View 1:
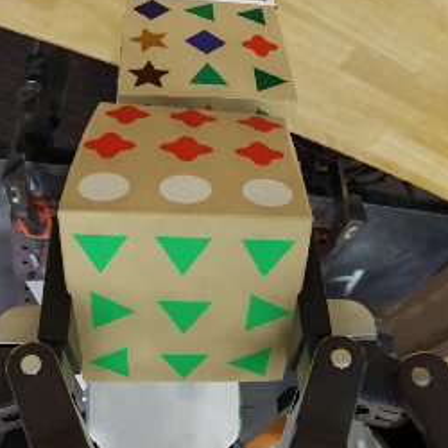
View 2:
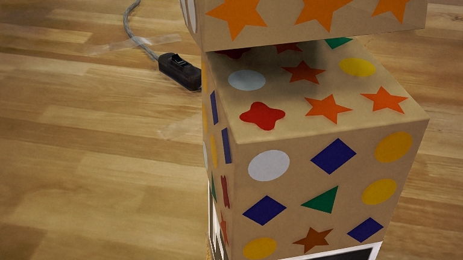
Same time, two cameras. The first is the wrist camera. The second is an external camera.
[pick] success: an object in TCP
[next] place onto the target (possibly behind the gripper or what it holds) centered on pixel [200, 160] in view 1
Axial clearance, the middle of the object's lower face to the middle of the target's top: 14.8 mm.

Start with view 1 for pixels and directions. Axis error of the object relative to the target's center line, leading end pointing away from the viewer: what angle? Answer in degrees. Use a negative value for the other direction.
19.1
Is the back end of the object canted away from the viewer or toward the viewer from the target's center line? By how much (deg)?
toward, 19.1°
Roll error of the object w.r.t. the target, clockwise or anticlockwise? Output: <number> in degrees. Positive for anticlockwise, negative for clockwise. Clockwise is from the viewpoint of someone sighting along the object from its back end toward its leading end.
-1.2
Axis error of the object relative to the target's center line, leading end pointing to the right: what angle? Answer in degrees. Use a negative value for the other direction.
-0.7
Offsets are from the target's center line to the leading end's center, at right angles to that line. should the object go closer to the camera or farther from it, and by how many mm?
farther from the camera, 4 mm
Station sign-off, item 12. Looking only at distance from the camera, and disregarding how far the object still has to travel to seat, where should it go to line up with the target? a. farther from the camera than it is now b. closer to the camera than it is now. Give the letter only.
a
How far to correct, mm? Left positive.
-6 mm
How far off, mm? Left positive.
6 mm
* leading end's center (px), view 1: (182, 188)
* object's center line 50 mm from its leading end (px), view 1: (186, 293)
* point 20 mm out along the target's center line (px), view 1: (202, 207)
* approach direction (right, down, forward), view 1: [-0.04, -0.82, 0.57]
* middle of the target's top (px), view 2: (303, 72)
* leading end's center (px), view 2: (285, 26)
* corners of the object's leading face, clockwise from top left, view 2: (181, 25), (336, 9), (430, 29), (202, 54)
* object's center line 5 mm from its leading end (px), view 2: (285, 9)
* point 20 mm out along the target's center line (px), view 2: (312, 12)
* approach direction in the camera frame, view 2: [-0.03, 0.77, 0.64]
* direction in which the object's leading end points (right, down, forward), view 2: [0.07, 0.93, 0.36]
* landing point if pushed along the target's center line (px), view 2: (280, 69)
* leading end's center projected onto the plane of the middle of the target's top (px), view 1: (181, 154)
